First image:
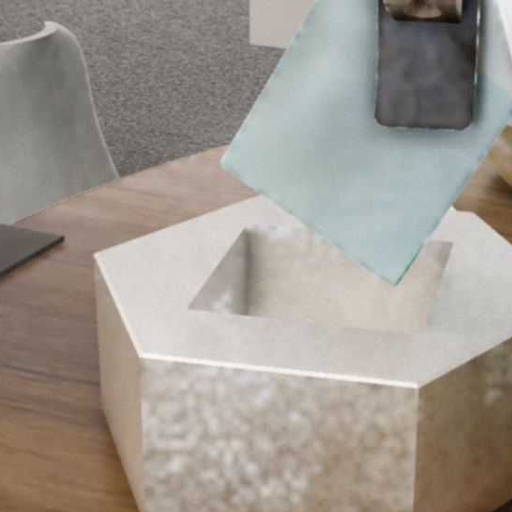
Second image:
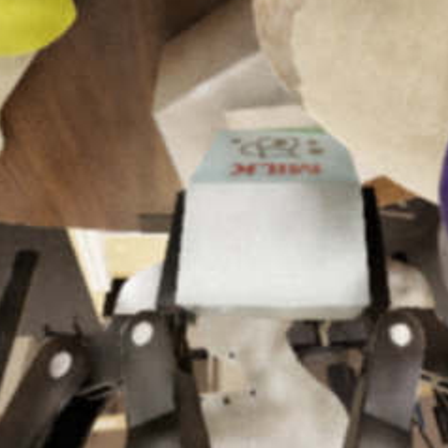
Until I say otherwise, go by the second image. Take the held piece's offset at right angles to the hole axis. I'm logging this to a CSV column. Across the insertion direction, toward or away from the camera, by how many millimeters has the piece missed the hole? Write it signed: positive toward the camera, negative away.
-1.7

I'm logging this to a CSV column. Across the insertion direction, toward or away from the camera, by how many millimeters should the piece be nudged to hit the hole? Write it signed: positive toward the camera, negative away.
1.7

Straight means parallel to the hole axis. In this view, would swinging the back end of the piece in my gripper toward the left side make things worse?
Yes

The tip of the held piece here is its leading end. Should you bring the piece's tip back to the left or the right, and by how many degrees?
The left, 5°

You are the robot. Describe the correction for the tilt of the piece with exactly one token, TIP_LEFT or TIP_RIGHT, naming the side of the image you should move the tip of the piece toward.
TIP_LEFT

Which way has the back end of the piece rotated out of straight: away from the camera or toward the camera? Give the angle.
Toward the camera, 31°

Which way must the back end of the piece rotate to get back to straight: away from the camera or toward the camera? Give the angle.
Away from the camera, 31°

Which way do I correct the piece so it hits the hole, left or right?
right

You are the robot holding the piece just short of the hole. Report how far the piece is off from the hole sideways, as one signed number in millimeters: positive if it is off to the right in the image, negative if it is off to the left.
-4.2 mm
